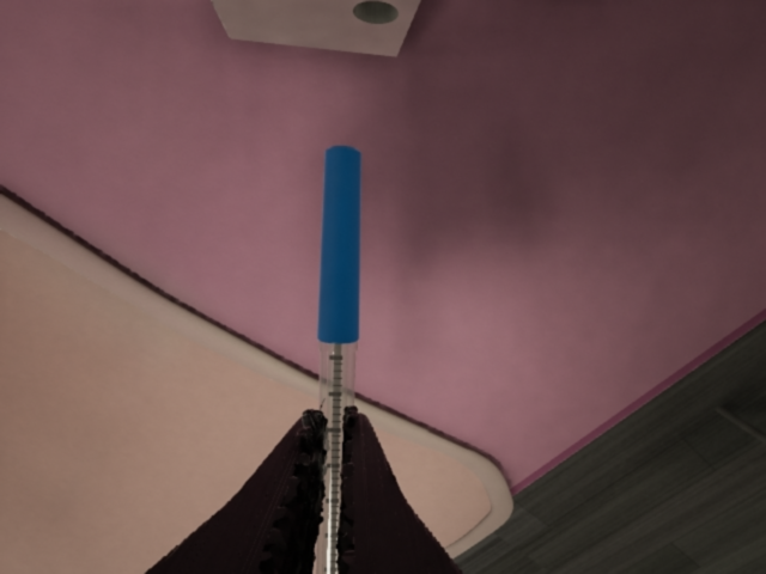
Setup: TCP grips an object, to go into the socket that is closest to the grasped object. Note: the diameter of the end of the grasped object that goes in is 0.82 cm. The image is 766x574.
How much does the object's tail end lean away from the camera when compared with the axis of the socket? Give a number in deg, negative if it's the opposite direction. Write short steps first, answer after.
If it were straight, the object would be seen about 80° from end-on
It's seen about 77° from end-on
Its tail end leans 80 - 77 = 3° nearer to the camera, so its leading end points further from the camera
So: -3
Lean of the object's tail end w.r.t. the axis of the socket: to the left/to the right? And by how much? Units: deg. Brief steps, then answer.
Leading end at (343, 149)
50 mm back along its center line: (337, 379)
If it were straight, that would be at (334, 375)
The difference has a component of 2.6 px to the right
At about 4.48 px/mm, that's 2.6 / 4.48 = 0.6 mm
Its tail end leans asin(0.6 / 50) = 1° that way, so its leading end points to the left
So: right, 1 deg
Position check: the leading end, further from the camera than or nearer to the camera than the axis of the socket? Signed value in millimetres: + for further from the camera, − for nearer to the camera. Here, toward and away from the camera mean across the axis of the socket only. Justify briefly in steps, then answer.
Leading end at (343, 149), socket at (375, 13)
Gap along the axis ≈ 27.6 mm
Pushed straight in, it lands at (348, 9)
Its miss has a component of 1.1 px nearer to the camera
Scale that way ≈ 2.46 px/mm
Offset = 1.1 / 2.46 = 0.4 mm
So: -0.4
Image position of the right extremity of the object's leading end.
(361, 150)
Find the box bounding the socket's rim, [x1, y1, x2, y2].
[352, 0, 398, 23]
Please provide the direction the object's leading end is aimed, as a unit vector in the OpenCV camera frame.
[0.03, -1.00, -0.07]
